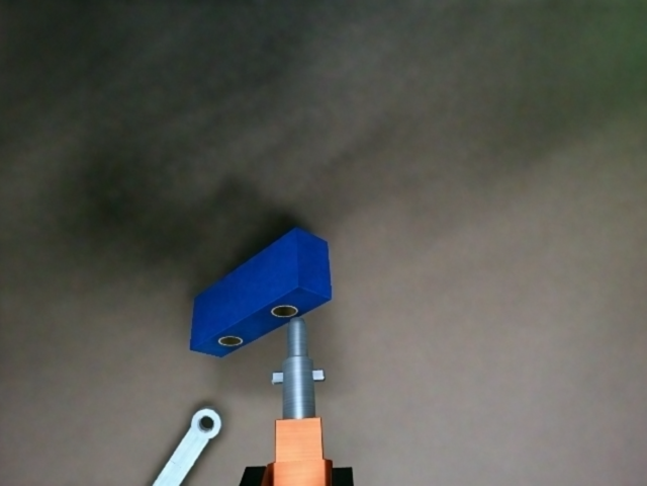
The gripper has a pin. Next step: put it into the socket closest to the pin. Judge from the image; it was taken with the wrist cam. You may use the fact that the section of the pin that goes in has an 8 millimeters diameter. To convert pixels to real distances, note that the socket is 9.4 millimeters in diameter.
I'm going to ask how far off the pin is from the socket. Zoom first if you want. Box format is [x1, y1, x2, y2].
[240, 280, 350, 390]
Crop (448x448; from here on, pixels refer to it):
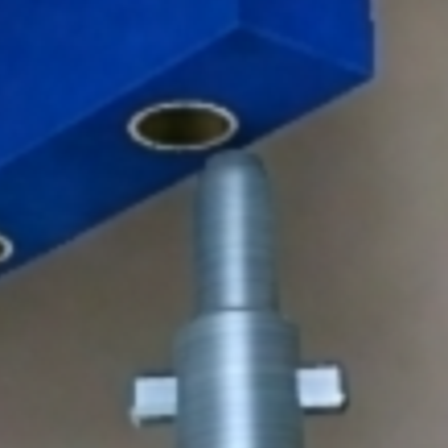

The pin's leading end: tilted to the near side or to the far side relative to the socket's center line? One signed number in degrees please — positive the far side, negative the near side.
2.4

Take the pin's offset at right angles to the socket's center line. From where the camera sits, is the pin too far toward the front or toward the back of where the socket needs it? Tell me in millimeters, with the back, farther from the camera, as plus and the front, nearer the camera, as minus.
+1.8 mm

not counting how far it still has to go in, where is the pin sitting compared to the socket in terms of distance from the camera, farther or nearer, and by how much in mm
farther, 1.8 mm
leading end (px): (233, 160)
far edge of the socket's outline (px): (184, 146)
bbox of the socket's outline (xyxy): [135, 105, 229, 146]
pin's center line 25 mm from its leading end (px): (238, 405)
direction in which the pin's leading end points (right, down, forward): [-0.05, -0.81, 0.59]
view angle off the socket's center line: 64.5 degrees
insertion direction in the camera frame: [-0.06, -0.83, 0.55]
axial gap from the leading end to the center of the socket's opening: 3.1 mm
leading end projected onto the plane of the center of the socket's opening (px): (232, 132)
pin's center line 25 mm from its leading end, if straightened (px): (242, 409)
